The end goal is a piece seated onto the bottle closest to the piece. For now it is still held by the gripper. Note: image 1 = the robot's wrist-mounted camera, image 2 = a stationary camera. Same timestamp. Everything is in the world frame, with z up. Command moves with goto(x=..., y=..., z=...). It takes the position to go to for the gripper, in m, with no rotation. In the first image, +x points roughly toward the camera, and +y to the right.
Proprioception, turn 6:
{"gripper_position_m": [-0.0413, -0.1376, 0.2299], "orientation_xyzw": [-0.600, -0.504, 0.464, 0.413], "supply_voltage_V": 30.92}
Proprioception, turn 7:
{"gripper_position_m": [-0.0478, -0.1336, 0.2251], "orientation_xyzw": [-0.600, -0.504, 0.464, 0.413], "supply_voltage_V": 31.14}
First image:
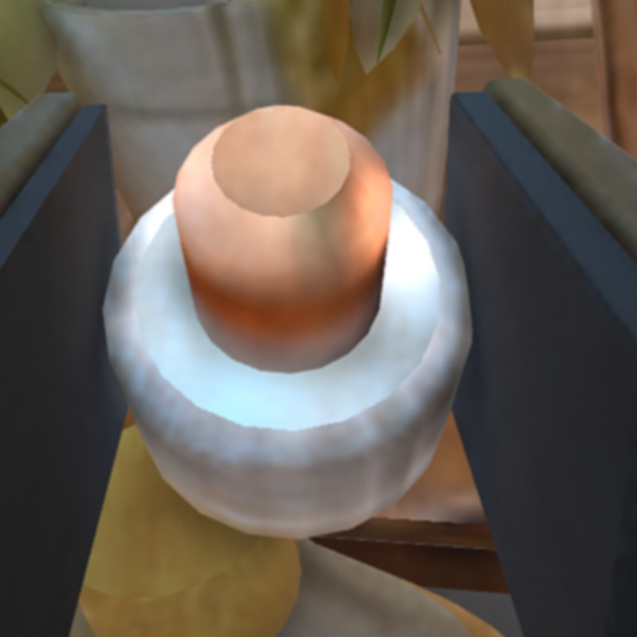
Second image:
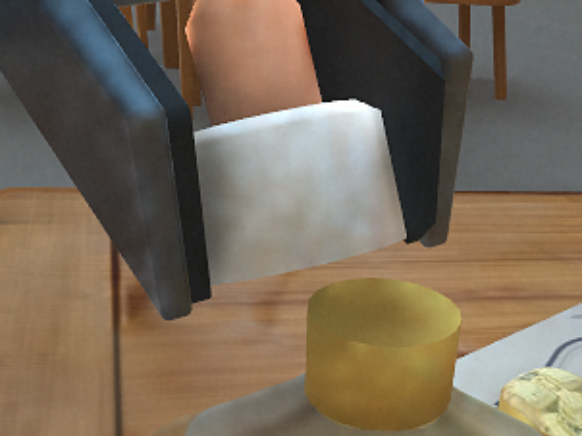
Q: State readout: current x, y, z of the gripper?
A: [-0.0478, -0.1336, 0.2251]

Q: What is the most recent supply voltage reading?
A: 31.14 V

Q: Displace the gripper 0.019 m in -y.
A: goto(x=-0.0478, y=-0.1526, z=0.2251)

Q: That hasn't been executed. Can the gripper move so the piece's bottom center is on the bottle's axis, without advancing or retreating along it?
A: goto(x=-0.0466, y=-0.1495, z=0.2251)
